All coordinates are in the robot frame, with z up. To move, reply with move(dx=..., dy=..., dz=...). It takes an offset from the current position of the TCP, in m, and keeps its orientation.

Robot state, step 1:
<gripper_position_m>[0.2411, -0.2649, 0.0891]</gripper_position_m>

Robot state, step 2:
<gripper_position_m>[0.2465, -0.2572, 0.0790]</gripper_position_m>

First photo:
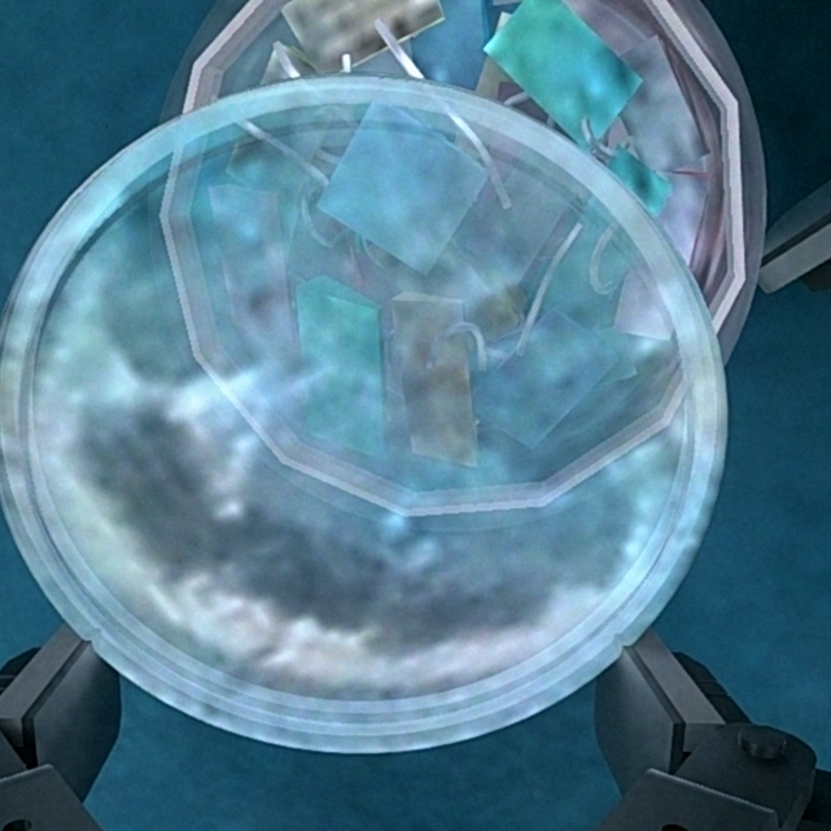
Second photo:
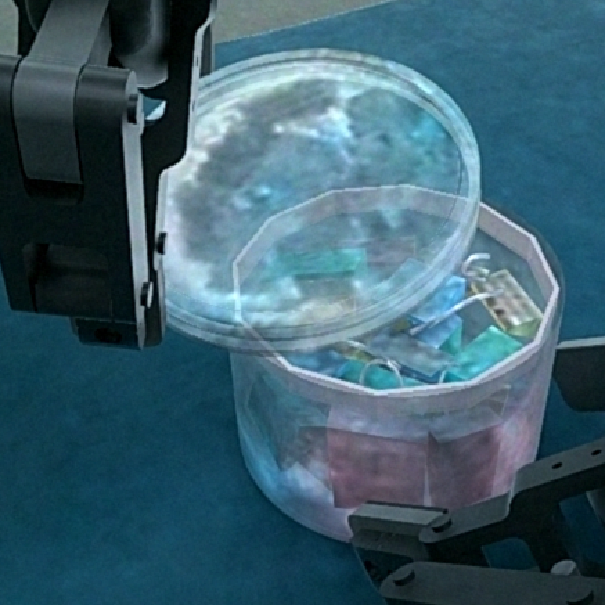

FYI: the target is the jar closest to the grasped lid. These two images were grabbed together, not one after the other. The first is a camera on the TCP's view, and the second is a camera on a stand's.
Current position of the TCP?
[0.2465, -0.2572, 0.0790]
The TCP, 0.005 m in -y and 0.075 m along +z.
move(dx=0.0000, dy=-0.0050, dz=0.0750)
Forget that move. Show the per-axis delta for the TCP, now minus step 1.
[0.0054, 0.0077, -0.0101]
